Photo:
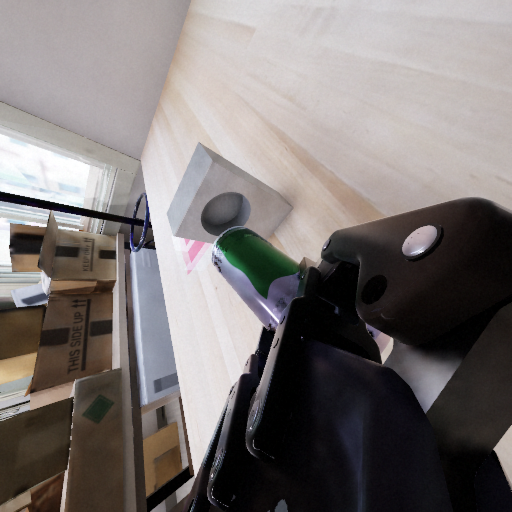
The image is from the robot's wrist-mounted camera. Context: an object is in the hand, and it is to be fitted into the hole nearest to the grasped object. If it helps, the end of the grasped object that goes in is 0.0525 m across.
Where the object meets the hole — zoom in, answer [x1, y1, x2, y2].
[110, 130, 350, 370]
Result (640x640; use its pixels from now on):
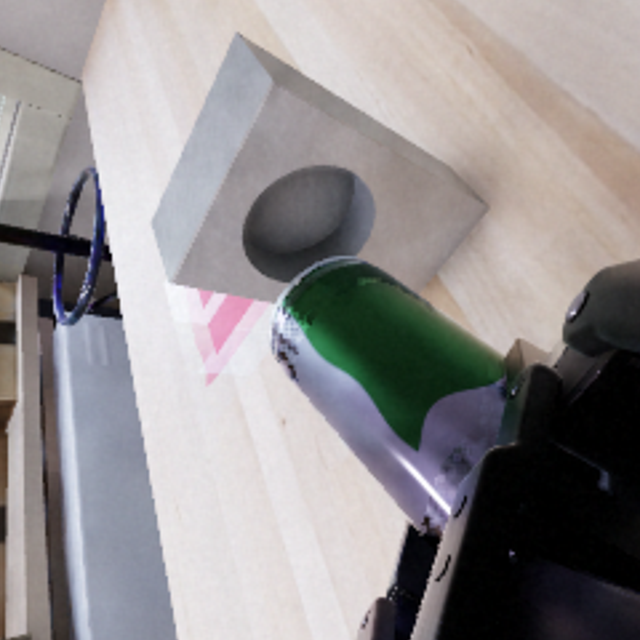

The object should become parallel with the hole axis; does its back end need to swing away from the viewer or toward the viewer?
Away

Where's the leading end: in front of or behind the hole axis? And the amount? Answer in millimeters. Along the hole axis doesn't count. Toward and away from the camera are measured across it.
Behind, 9.0 mm

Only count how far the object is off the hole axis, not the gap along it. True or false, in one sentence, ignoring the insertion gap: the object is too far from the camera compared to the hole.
True, it is too far from the camera.

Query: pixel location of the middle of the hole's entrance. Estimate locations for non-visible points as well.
(312, 229)

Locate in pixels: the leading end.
(329, 317)

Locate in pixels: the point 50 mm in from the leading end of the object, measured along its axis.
(414, 394)

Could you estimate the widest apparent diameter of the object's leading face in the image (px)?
135 px

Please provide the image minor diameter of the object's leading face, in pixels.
95 px

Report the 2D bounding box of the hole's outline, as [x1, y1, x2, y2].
[242, 165, 374, 283]

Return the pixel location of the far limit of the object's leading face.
(354, 353)

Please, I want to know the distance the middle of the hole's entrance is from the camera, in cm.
19.9 cm

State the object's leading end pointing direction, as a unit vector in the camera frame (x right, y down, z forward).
[-0.61, -0.50, 0.61]

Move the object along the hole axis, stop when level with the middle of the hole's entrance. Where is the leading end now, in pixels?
(296, 257)

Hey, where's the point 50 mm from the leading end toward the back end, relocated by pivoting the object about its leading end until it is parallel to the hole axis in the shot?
(389, 425)
